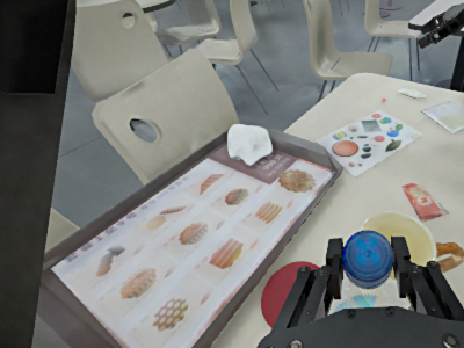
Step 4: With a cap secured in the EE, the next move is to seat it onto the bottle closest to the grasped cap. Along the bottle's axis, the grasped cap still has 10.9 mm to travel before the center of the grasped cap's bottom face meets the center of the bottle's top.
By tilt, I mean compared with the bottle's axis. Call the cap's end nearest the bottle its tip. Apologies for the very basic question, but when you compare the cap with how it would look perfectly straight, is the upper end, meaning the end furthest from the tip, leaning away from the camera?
No
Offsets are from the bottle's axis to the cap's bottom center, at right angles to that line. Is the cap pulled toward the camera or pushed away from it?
pushed
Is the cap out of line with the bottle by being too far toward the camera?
No
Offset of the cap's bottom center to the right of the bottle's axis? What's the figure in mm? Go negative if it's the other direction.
-1
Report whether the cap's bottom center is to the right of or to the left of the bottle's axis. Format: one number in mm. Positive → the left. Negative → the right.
1
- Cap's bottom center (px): [367, 263]
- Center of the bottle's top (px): [367, 288]
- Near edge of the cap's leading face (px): [366, 289]
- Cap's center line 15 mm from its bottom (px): [367, 254]
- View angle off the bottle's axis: 22.5°
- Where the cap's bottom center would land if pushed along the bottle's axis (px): [367, 271]
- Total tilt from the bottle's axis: 8.7°
